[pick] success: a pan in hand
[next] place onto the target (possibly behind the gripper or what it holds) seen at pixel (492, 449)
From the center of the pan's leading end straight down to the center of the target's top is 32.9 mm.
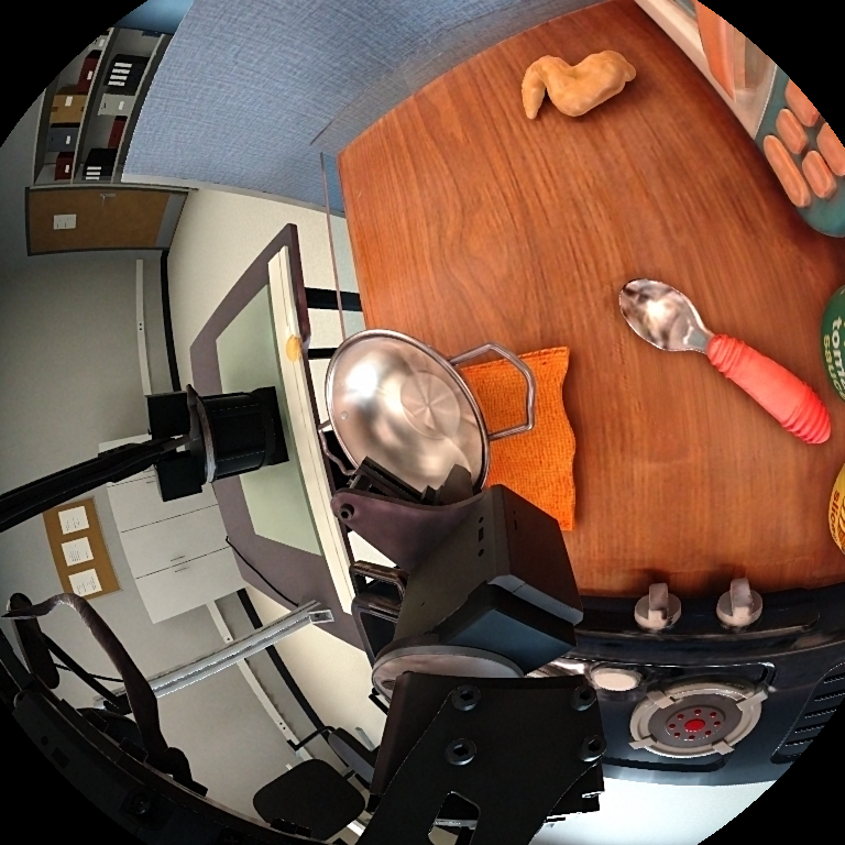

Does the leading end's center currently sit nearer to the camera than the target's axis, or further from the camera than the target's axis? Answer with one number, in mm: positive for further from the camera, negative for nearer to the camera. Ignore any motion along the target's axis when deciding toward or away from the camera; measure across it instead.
9

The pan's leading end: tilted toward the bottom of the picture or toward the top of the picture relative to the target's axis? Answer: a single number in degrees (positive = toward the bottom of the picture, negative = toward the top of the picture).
-16

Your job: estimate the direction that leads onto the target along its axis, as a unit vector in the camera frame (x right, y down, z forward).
[0.62, -0.16, 0.77]

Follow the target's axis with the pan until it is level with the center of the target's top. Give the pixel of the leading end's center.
[461, 399]
